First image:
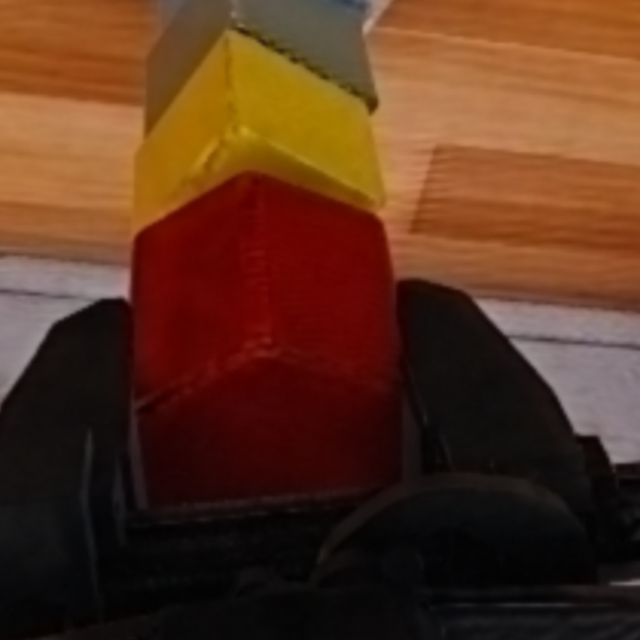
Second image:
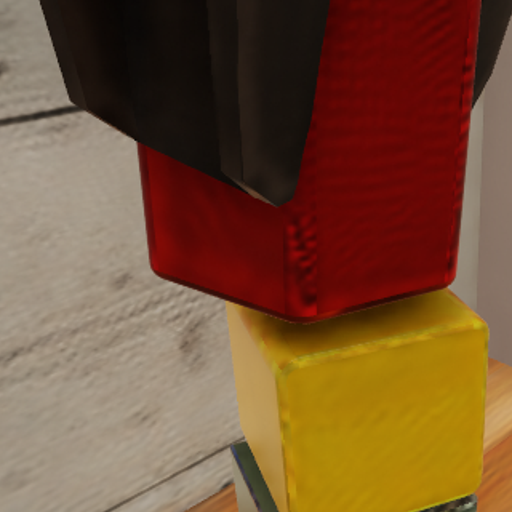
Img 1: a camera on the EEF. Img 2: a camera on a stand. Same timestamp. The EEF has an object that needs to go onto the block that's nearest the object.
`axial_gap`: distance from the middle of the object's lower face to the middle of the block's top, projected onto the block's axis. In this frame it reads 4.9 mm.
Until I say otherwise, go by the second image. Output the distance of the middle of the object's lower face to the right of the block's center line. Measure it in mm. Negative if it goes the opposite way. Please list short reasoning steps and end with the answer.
Leading end at (312, 250), block at (350, 291)
Gap along the axis ≈ 4.9 mm
Pushed straight on, it lands at (314, 283)
Its miss has a component of 35.1 px to the left
Scale that way ≈ 7.29 px/mm
Offset = 35.1 / 7.29 = 4.8 mm
Answer: -4.8
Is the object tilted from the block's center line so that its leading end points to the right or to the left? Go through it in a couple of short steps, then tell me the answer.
Leading end at (312, 250)
10 mm back along its center line: (312, 181)
If it were straight, that would be at (307, 180)
The difference has a component of 4.4 px to the right
At about 7.71 px/mm, that's 4.4 / 7.71 = 0.6 mm
Its rear end leans asin(0.6 / 10) = 3° that way, so its leading end points to the left
Answer: left
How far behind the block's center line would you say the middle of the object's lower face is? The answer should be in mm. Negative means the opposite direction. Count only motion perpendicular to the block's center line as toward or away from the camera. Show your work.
The second image: leading end at (312, 250), block at (350, 291)
The first image: leading end at (263, 283), block at (259, 233)
Let g be the gap along the axis, d the offset away from the second image's camera, and s the offset to the right in the second image
s ≈ -4.8 mm
In the second image it looks 5.8 mm out along the axis: 0.9 g + 0.44 d + 0.01 s = 5.8
In the first image it looks 0.0 mm across the axis (right is positive): -0.82 d - 0.57 s = 0.0
Solving: g = 4.9 mm, d = 3.3 mm
Answer: 3.3
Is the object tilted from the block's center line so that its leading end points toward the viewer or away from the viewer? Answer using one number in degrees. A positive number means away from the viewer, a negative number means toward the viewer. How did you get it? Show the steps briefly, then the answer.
If it were straight, the object would be seen about 67° from end-on
It's seen about 65° from end-on
Its rear end leans 67 - 65 = 2° toward the viewer, so its leading end points away from the viewer
Answer: 2
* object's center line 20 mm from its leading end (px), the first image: (269, 368)
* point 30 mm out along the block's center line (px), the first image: (270, 370)
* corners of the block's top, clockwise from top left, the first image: (235, 125), (389, 206), (280, 329), (129, 260)
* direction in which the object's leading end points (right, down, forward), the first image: [-0.09, -0.57, 0.82]
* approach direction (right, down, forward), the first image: [-0.10, -0.62, 0.78]
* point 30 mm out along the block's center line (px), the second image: (340, 68)
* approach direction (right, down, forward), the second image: [-0.02, 0.88, 0.47]
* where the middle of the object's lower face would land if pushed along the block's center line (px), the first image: (261, 263)
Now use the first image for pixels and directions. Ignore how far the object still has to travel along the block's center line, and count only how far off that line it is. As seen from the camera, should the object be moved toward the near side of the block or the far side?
near
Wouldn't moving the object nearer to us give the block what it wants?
Yes
